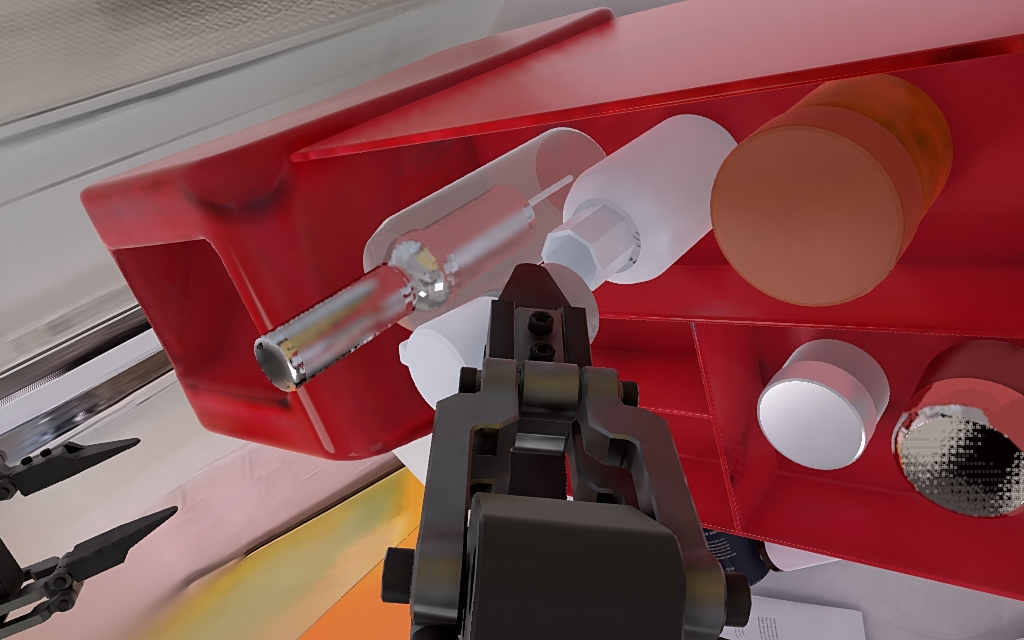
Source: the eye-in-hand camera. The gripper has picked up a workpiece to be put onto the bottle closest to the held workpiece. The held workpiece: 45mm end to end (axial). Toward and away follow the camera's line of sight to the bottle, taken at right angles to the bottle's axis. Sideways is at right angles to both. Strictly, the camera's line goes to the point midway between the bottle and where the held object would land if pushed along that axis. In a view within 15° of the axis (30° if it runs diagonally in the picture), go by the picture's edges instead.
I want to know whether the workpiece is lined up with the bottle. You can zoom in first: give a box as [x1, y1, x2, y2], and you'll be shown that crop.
[400, 200, 710, 510]
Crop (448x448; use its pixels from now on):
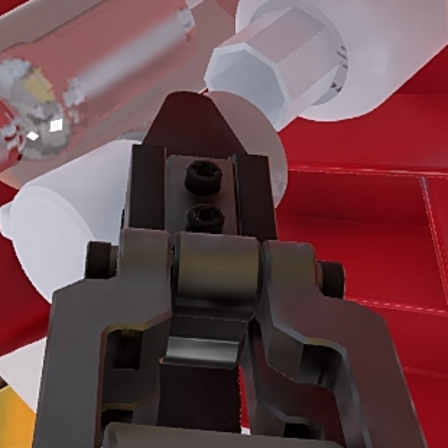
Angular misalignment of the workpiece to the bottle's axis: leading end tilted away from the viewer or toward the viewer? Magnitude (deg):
2° toward
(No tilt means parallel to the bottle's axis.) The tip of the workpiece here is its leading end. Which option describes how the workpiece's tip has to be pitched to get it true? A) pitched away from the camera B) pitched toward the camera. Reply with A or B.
A
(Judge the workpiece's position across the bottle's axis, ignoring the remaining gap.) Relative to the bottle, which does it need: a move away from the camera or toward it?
away
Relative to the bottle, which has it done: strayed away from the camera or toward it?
toward
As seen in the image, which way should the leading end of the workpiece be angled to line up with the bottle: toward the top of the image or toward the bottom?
top
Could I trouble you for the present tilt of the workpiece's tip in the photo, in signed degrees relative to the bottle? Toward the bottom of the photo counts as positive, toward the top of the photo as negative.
+8°
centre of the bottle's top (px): (246, 89)
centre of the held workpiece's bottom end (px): (236, 153)
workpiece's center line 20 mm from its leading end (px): (161, 194)
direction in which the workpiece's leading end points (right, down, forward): [0.69, -0.37, 0.63]
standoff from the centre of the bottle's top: 16 mm
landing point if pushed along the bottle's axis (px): (281, 116)
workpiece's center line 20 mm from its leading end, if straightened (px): (171, 206)
